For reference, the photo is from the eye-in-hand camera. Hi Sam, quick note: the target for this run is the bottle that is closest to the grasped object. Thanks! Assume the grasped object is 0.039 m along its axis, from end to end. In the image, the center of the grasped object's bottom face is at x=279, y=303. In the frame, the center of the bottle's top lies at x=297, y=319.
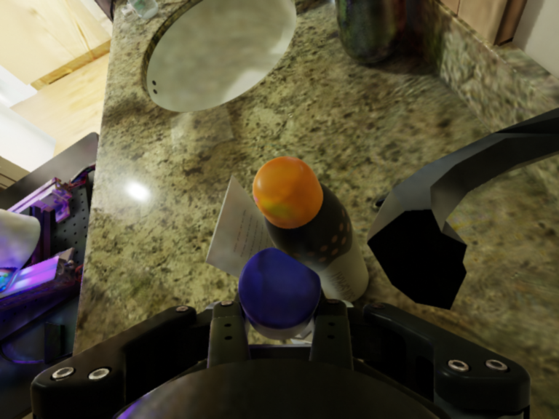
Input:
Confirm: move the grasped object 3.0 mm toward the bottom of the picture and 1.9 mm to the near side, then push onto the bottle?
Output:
Not yet. Swing the grasped object's back end 9 degrees toward the bottom of the picture and 16 degrees to the far side, pivoting on its leading end. Then make that move, and slide it straight on.
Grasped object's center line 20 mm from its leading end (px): x=279, y=294
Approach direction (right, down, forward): [0.32, 0.45, 0.84]
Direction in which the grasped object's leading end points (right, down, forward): [0.00, 0.48, 0.88]
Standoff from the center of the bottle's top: 34.3 mm
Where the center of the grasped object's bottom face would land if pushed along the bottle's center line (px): x=297, y=313
